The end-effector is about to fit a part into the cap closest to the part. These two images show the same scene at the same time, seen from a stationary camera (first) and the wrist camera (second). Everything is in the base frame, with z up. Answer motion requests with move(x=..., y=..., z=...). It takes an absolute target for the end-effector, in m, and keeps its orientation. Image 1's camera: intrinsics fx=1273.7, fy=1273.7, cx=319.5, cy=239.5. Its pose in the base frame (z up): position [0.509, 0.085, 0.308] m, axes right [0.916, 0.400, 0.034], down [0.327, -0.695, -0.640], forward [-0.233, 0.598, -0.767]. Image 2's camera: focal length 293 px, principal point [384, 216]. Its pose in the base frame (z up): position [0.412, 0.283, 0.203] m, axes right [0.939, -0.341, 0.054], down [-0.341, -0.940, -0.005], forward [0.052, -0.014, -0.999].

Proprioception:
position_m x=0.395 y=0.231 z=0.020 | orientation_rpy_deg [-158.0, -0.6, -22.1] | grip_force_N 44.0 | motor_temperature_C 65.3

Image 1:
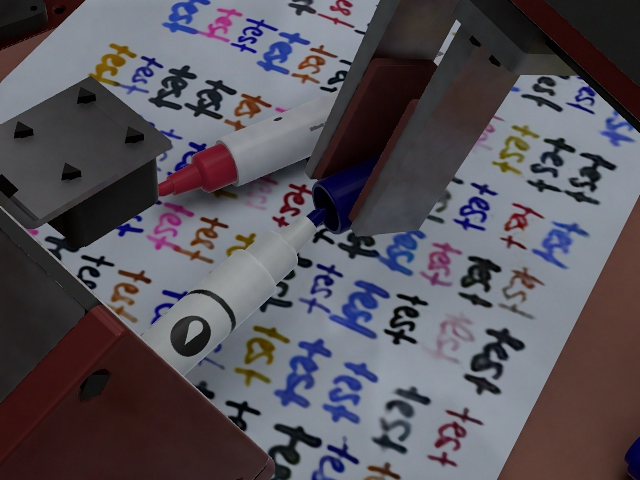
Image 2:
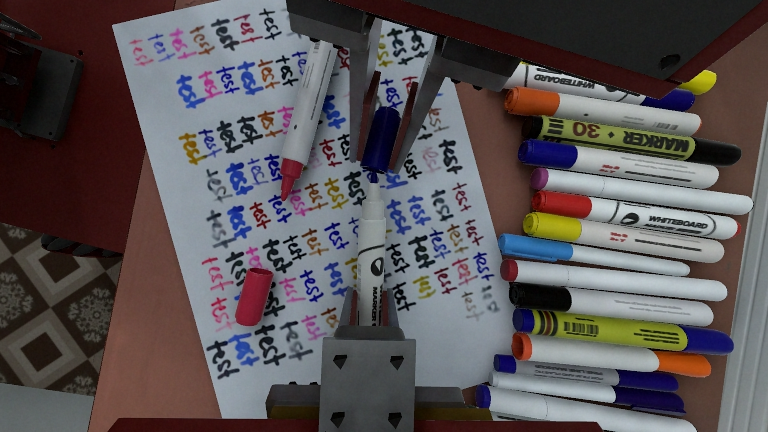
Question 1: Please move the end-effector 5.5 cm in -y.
move(x=0.395, y=0.176, z=0.020)
